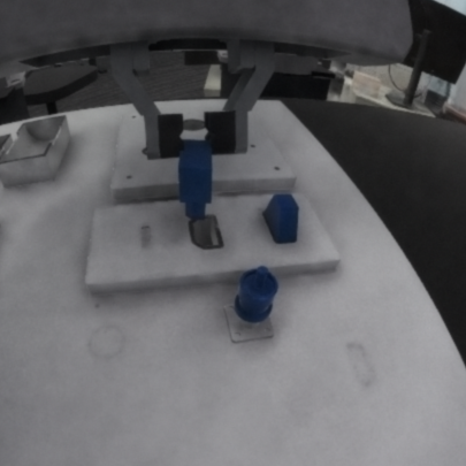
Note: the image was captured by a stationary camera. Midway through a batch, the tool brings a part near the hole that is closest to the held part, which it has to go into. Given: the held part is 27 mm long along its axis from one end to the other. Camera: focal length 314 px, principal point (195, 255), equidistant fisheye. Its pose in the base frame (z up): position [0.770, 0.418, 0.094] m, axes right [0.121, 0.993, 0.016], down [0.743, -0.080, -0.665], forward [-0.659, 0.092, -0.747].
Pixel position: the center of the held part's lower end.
(195, 206)
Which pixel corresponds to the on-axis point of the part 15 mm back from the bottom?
(196, 178)
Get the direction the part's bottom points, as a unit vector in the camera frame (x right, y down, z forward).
[-0.03, 0.64, 0.77]
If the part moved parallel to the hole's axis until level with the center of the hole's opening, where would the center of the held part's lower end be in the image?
(194, 230)
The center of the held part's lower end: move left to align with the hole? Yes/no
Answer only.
No
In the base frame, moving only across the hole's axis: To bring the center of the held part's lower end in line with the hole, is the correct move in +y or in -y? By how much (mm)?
4.7 mm +y
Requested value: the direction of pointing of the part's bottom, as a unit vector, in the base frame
[-0.04, -0.01, -1.00]
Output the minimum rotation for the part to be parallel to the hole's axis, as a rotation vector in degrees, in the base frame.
[1, -2, 0]
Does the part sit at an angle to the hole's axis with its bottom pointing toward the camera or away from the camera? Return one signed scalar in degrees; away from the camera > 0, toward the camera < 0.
+2
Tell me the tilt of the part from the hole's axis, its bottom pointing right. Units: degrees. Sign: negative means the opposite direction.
-1
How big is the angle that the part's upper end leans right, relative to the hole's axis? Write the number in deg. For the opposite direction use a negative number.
+1
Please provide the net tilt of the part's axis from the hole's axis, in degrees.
2
